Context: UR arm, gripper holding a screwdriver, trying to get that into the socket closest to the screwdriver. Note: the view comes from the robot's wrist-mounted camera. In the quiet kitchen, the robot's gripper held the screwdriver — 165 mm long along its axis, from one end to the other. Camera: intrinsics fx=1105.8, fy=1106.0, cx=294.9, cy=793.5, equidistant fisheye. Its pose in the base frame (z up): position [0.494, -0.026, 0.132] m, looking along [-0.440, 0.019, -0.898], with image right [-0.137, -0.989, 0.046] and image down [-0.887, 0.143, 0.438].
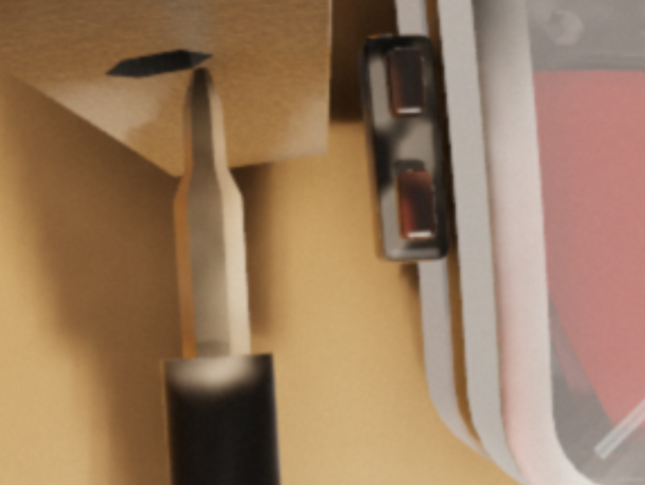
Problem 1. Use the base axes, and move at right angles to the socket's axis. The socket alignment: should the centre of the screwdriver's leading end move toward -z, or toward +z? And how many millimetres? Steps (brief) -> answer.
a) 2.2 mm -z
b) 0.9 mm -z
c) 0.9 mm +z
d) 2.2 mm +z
Move to the right ≈ -2.4 mm, along [0.00, -1.00, -0.02]
Move away from the viewer ≈ -2.2 mm, along [0.00, 0.02, -1.00]
z: -2.4 × -0.02 + -2.2 × -1.0 = 2.2 mm
So: d
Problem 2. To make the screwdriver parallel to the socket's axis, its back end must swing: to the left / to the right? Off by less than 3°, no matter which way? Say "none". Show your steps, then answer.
Leading end at (200, 69)
20 mm back along its center line: (218, 379)
If it were straight, that would be at (247, 376)
The difference has a component of 28.9 px to the left
At about 16.09 px/mm, that's 28.9 / 16.09 = 1.8 mm
Its back end leans asin(1.8 / 20) = 5° that way, so its leading end points to the right
So: right
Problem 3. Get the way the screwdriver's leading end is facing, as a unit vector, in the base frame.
[1.00, -0.09, -0.03]
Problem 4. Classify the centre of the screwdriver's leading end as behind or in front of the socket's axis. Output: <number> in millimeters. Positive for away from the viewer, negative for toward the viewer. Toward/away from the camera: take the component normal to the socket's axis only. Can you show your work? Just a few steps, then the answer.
Leading end at (200, 69), socket at (158, 64)
Gap along the axis ≈ 0.3 mm
Pushed straight in, it lands at (199, 65)
Its miss has a component of 7.3 px away from the viewer
Scale that way ≈ 3.28 px/mm
Offset = 7.3 / 3.28 = 2.2 mm
So: 2.2
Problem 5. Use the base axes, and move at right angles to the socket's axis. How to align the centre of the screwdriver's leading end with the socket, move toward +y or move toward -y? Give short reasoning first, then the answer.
Move to the right ≈ -2.4 mm, along [0.00, -1.00, -0.02]
Move away from the viewer ≈ -2.2 mm, along [0.00, 0.02, -1.00]
y: -2.4 × -1.0 + -2.2 × 0.02 = 2.4 mm
So: +y
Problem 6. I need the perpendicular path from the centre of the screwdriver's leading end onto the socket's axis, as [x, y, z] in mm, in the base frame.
[0.0, 2.4, 2.3]
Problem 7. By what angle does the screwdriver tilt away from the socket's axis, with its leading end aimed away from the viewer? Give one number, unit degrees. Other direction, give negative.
1
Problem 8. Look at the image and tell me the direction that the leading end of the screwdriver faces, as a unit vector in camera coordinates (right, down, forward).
[-0.05, -0.91, -0.42]
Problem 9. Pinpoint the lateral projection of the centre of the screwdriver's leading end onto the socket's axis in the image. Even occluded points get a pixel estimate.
(159, 68)
